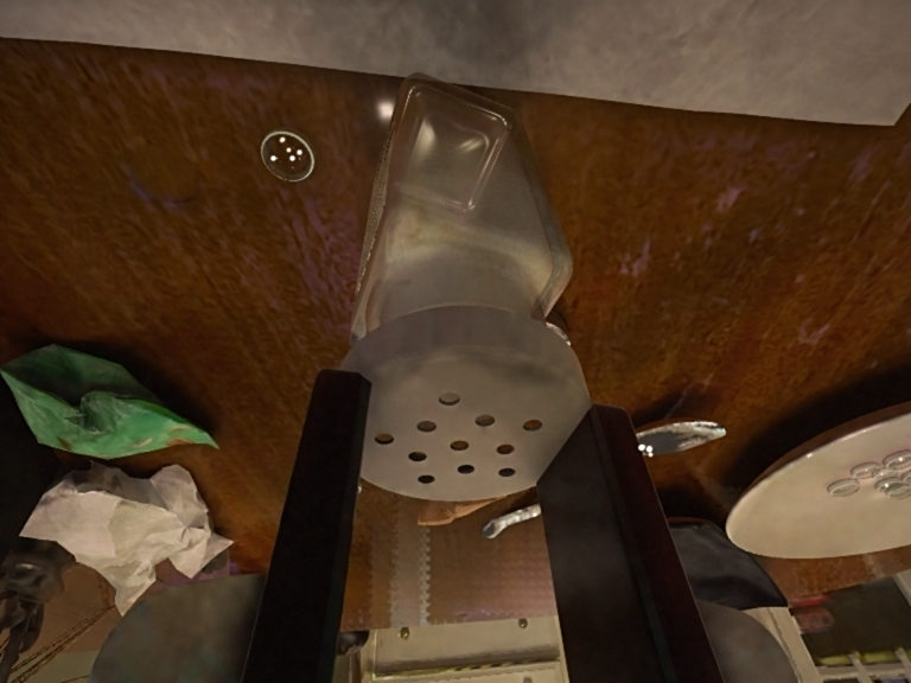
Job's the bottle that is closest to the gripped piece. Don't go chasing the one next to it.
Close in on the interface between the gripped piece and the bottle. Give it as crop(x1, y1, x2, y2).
crop(190, 60, 660, 530)
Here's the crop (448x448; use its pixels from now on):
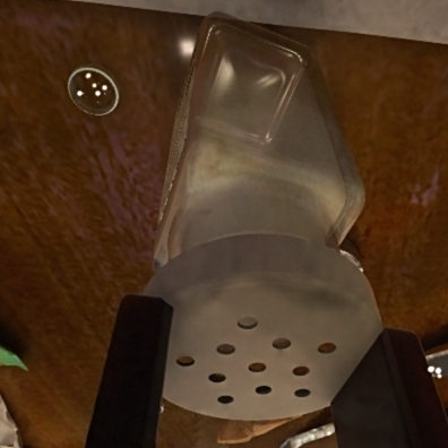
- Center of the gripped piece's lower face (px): (257, 320)
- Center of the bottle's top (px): (256, 300)
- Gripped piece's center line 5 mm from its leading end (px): (258, 344)
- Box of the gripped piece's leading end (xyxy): [139, 233, 374, 381]
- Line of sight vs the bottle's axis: 49 degrees
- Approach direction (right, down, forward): [-0.04, -0.71, 0.70]
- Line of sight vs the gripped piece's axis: 52 degrees
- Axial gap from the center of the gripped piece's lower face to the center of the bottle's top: 11 mm
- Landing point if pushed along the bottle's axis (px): (254, 273)
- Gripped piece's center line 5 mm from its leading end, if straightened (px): (258, 344)
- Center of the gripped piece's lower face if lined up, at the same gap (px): (259, 346)

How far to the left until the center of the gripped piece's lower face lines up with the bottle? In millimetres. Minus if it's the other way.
0

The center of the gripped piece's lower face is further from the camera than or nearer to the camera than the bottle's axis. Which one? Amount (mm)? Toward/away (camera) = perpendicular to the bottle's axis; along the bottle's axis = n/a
Nearer, 8 mm

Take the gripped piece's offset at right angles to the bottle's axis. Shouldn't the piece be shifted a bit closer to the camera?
No

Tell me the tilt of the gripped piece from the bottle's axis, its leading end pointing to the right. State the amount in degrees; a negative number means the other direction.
1
